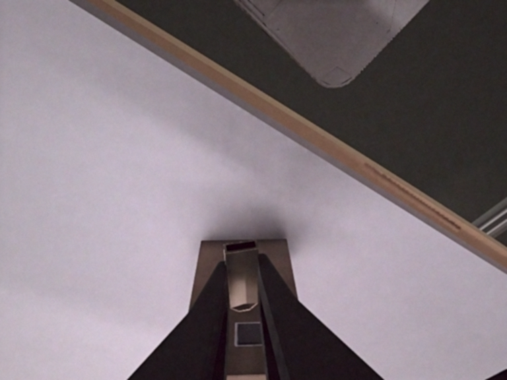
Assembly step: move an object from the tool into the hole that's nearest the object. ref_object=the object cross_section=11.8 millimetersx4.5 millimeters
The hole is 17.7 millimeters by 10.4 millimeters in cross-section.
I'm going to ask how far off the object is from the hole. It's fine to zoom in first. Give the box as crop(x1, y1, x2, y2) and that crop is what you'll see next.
crop(160, 210, 330, 380)
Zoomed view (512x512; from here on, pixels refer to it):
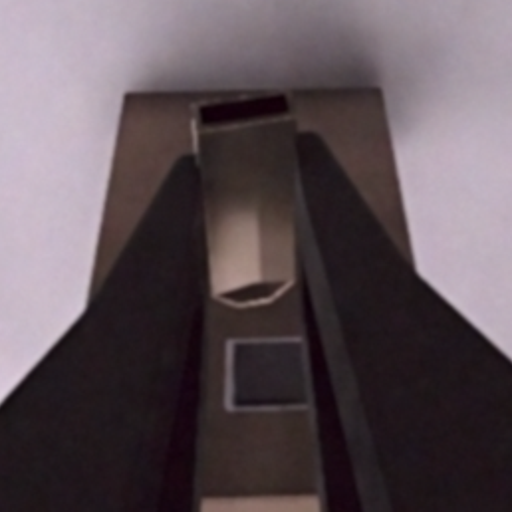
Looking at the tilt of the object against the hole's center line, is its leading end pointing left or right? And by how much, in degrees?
right, 1°
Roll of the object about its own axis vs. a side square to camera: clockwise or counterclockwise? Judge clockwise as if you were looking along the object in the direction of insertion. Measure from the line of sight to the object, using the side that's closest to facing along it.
counterclockwise
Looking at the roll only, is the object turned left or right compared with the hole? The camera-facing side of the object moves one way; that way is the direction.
right
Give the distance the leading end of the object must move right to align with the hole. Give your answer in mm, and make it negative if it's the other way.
5.4
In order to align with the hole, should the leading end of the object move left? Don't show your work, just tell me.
no
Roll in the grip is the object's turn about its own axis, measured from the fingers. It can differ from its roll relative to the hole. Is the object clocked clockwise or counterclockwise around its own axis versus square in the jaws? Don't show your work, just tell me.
counterclockwise
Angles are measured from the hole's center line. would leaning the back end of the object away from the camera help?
yes
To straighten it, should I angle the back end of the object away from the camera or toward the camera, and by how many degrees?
Away from the camera, 5 degrees
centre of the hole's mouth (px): [289, 372]
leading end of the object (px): [252, 291]
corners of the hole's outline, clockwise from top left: [232, 342], [344, 339], [350, 404], [231, 407]
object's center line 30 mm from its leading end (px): [245, 151]
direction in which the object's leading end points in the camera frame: [0.01, 0.80, 0.60]
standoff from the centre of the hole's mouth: 19.6 mm
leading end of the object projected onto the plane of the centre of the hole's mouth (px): [254, 373]
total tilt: 5°
